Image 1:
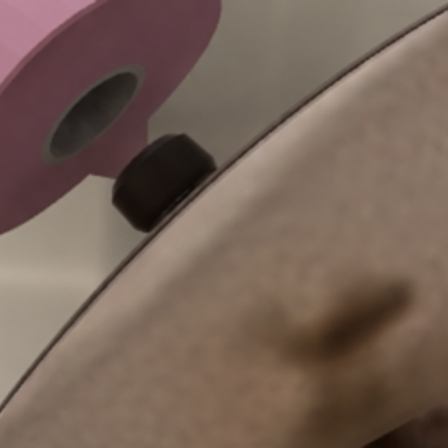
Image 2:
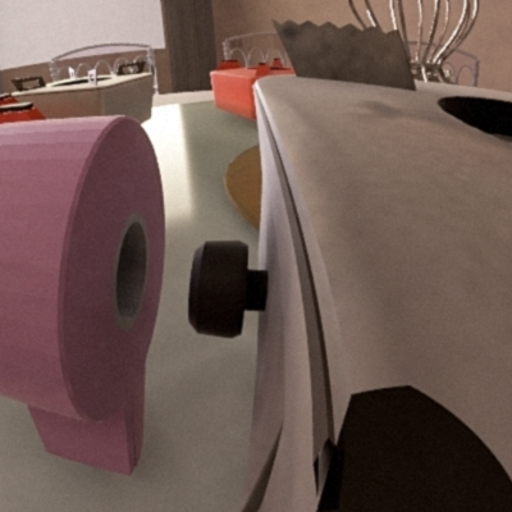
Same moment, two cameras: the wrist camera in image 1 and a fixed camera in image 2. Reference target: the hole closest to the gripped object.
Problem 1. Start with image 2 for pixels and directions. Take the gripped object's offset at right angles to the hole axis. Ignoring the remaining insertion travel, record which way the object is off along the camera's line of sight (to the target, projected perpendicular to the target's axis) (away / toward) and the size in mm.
Away, 1 mm
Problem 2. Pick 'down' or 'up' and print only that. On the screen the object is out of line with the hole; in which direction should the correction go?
up
